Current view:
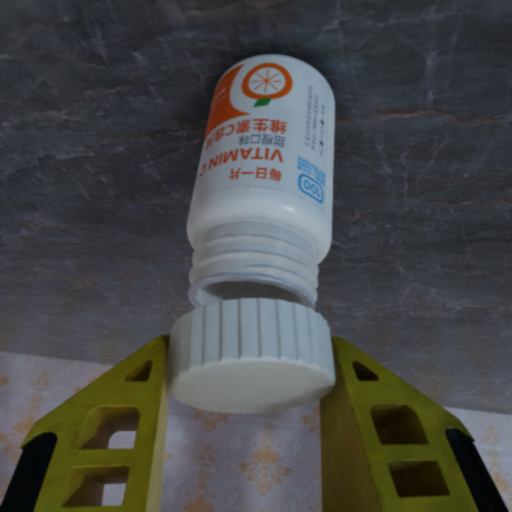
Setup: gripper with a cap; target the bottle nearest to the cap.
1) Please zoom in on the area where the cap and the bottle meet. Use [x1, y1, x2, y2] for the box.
[80, 190, 360, 470]
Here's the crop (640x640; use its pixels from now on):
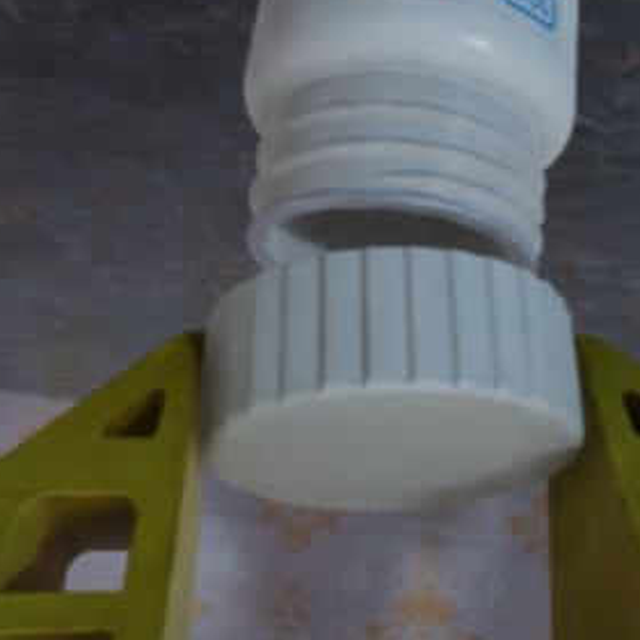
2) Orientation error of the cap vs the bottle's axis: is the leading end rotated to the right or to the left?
left
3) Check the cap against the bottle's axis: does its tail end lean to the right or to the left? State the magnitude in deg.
7° right
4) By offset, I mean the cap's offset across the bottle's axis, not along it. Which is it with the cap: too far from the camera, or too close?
Too close to the camera, 2.8 mm.
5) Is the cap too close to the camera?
Yes.
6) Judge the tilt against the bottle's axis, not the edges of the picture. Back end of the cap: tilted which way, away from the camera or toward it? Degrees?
Toward the camera, 7°
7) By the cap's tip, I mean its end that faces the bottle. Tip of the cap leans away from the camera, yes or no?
Yes
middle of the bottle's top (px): (390, 262)
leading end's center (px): (389, 333)
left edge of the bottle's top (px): (243, 245)
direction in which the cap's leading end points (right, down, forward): [-0.03, -0.83, 0.56]
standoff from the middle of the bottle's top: 9.9 mm
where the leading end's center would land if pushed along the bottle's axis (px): (398, 254)
